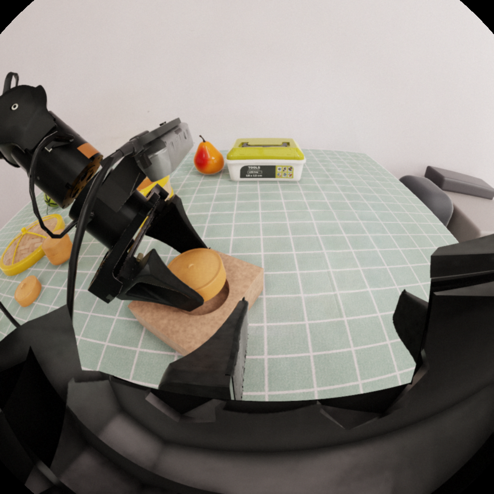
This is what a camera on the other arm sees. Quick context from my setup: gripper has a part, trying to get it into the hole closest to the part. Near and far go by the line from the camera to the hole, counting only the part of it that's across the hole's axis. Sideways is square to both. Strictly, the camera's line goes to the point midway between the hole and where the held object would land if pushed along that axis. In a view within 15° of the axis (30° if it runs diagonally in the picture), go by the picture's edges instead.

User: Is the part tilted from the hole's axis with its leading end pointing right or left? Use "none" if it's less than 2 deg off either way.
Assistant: Right
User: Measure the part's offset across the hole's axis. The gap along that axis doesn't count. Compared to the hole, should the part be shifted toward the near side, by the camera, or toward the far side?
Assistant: Toward the near side, 4.2 mm.
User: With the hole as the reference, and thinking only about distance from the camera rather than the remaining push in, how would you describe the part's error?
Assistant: Further from the camera than the target
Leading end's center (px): (197, 280)
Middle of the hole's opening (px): (199, 290)
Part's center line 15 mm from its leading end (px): (192, 270)
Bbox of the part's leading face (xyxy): [170, 259, 226, 304]
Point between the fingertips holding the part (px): (201, 278)
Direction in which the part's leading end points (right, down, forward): [0.16, 0.75, 0.65]
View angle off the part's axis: 46 deg
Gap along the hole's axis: 11.8 mm
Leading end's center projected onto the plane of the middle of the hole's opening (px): (199, 287)
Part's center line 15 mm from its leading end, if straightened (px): (194, 270)
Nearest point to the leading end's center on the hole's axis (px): (197, 283)
